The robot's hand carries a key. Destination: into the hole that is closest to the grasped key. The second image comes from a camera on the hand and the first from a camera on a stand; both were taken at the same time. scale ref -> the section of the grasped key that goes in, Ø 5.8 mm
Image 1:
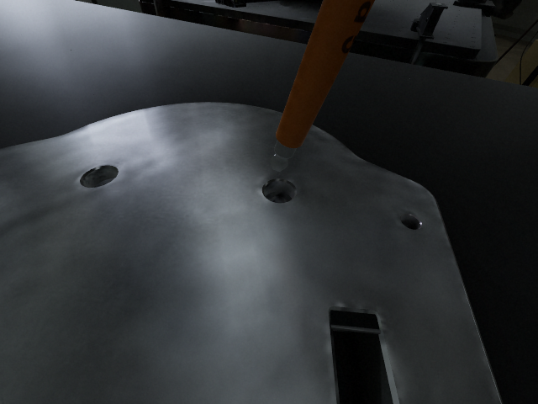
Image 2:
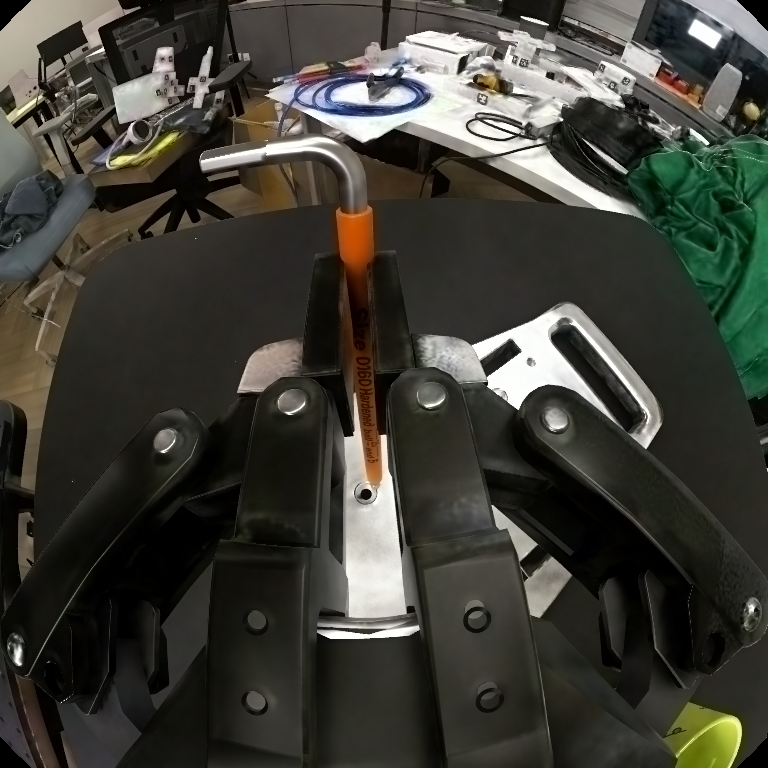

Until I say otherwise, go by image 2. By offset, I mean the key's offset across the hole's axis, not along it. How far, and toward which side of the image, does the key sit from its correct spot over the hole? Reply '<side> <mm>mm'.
right 5.3mm
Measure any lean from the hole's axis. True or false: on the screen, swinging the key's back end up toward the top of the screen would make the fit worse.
True
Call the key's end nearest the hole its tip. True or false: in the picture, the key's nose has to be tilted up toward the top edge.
True
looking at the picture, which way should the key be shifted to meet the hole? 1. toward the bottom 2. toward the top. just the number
1
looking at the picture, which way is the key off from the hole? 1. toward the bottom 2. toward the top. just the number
2
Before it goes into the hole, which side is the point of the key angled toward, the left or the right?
It's angled toward the right.
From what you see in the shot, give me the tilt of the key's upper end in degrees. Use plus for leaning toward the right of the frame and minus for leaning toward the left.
-2°
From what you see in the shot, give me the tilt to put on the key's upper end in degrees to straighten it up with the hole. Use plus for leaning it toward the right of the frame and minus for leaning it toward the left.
2°
